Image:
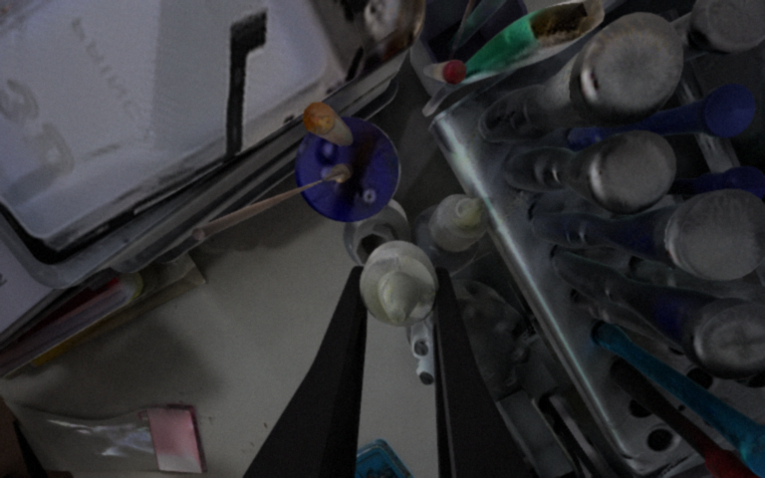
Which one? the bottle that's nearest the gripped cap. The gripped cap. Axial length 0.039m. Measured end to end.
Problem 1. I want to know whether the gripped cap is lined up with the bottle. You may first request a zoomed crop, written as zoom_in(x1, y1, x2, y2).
zoom_in(260, 190, 460, 390)
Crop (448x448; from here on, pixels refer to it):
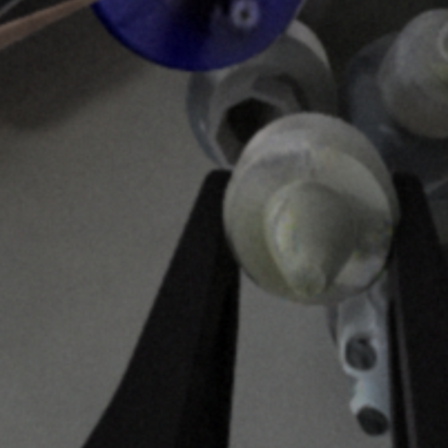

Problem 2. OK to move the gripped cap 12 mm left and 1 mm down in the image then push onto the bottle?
No. Tilt the gripped cap's back end 4° down in the image, pivoting on its leading end. Then make that move, and guide it straight on.
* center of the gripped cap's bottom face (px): (311,187)
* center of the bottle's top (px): (253,136)
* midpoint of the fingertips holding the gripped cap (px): (313,184)
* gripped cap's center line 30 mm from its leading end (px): (304,247)
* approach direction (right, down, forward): [0.06, -0.20, 0.98]

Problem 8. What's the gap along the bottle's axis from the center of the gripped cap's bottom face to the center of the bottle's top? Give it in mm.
Can't tell exactly when looking along the axis: about 26 to 43 mm. A side view would help.
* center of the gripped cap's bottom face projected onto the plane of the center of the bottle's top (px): (313,129)
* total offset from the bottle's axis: 12 mm
